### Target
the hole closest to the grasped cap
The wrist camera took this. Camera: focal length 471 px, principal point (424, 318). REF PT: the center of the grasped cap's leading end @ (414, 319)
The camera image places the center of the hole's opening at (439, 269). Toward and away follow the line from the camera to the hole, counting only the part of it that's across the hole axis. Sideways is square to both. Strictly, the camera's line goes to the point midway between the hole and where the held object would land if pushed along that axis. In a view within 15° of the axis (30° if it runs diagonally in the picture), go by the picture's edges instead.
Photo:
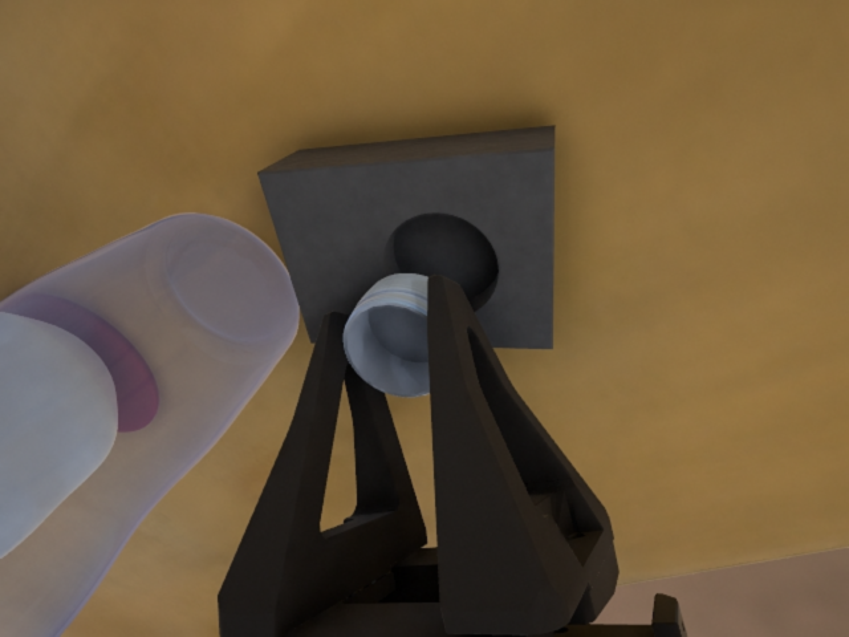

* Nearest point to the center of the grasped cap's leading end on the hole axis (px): (437, 273)
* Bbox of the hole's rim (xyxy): [383, 212, 498, 319]
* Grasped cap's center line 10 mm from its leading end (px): (405, 336)
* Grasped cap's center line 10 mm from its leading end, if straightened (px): (406, 338)
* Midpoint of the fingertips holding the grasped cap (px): (389, 297)
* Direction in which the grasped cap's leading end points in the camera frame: [0.26, -0.48, 0.84]

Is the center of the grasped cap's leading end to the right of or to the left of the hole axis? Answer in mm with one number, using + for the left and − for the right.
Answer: 0.5

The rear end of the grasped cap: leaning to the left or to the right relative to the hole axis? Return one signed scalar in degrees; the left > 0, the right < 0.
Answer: 3
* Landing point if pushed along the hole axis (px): (416, 315)

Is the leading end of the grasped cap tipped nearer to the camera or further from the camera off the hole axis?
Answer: Further

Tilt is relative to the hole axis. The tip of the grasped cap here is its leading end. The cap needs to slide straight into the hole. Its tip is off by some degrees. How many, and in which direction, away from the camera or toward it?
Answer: 2 degrees, away from the camera.

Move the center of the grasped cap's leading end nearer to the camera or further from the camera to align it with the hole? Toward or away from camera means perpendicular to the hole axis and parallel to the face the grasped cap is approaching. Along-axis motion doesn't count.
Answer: Nearer

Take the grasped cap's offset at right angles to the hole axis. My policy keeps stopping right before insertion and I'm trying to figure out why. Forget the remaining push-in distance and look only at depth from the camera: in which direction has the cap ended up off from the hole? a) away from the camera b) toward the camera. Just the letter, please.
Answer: a
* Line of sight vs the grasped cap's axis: 34°
